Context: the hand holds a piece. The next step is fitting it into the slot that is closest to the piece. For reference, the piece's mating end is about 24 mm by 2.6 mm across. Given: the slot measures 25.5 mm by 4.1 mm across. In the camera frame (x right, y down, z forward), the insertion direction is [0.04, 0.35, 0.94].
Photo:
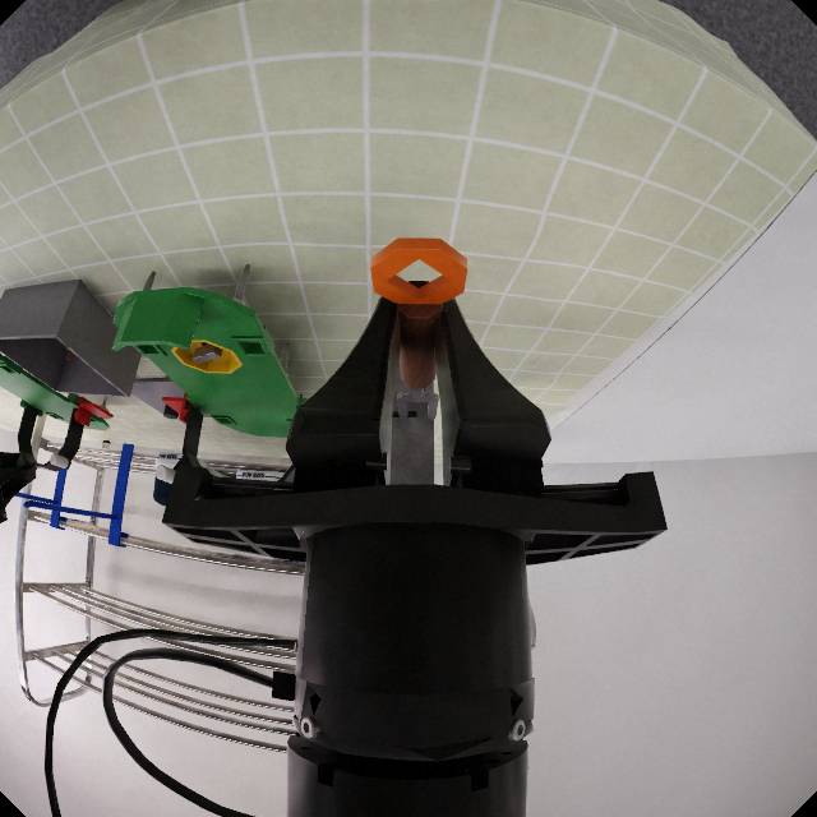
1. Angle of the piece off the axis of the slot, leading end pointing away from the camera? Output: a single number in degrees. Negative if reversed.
+1
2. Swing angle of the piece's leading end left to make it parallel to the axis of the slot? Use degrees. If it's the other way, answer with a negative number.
-1
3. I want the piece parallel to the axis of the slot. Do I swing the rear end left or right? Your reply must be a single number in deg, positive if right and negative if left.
-1
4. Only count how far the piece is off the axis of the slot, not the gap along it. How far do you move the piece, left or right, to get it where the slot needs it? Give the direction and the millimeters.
13.0 mm left
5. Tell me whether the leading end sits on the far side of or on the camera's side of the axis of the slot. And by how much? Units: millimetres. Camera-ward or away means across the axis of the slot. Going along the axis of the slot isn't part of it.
Camera's side, 5.5 mm
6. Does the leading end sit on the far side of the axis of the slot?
No
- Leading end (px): (417, 418)
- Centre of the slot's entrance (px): (397, 414)
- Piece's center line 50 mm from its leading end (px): (418, 390)
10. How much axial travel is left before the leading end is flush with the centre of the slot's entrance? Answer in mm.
Hard to tell from this far: roughly 0 to 11 mm. A closer look would help.
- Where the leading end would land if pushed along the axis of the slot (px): (417, 419)
